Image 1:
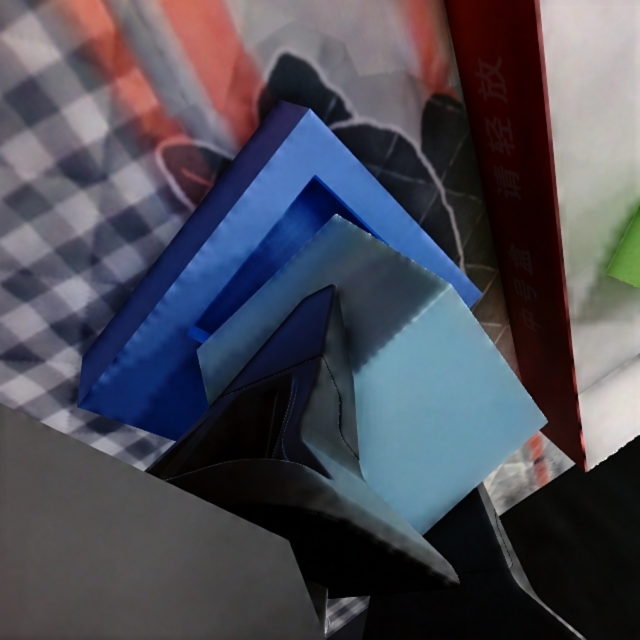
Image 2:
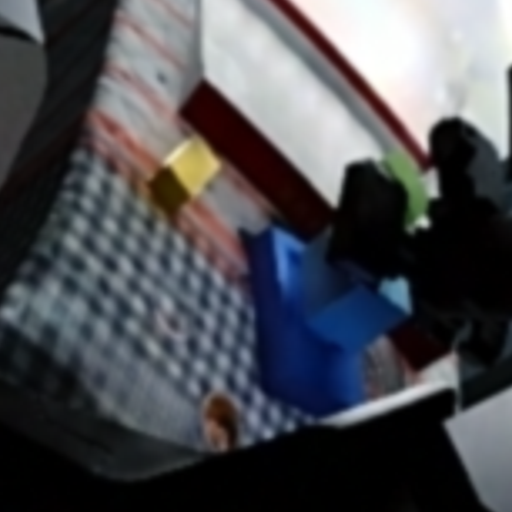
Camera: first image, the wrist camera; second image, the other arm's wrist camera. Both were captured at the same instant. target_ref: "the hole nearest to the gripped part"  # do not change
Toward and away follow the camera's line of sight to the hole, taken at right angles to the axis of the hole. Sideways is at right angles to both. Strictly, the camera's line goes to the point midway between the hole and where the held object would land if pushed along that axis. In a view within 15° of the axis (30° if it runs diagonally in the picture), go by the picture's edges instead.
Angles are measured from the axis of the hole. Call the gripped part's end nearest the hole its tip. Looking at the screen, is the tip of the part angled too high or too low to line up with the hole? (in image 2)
Too low
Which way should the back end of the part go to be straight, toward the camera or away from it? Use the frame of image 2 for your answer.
Away from the camera, by 2°.
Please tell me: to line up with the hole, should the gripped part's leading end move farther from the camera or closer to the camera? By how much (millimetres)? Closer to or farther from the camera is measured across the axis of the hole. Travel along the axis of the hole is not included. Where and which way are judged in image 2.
Closer, 0.5 mm
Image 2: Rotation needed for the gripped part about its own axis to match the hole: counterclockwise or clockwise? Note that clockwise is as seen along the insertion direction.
Counterclockwise
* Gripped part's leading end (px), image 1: [322, 336]
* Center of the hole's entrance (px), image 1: [317, 306]
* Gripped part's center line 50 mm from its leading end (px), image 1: [392, 428]
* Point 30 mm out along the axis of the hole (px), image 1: [353, 352]
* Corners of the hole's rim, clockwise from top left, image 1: [314, 173], [428, 282], [318, 403], [185, 334]
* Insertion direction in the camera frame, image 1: [-0.37, -0.48, 0.80]
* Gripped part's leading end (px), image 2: [326, 303]
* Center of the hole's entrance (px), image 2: [314, 298]
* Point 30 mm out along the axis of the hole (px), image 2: [344, 278]
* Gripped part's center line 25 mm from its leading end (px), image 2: [350, 285]
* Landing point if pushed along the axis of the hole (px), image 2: [319, 308]
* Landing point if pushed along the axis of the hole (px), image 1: [314, 325]
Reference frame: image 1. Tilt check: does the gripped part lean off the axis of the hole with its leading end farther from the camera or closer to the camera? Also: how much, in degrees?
Farther, 4°
